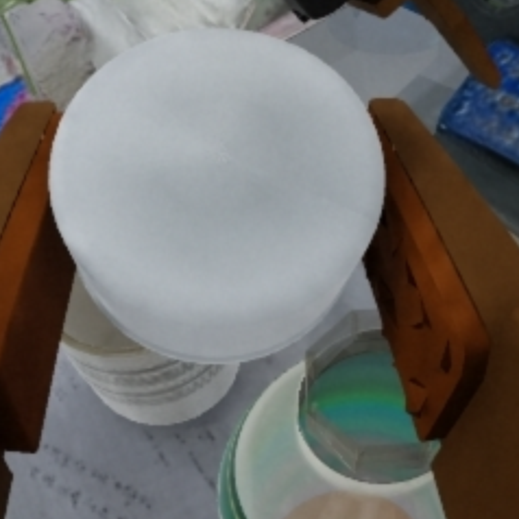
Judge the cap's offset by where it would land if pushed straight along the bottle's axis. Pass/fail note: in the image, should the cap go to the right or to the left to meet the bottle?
To the right
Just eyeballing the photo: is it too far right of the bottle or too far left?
It's too far left.
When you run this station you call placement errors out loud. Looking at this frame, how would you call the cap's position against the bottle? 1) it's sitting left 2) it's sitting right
1
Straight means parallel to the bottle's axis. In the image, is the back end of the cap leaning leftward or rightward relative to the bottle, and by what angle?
Rightward, 10°
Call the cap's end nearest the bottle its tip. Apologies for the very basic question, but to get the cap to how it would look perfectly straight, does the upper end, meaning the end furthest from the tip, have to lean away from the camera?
Yes
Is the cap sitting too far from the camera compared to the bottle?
Yes
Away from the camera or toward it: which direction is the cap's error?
Away from the camera.
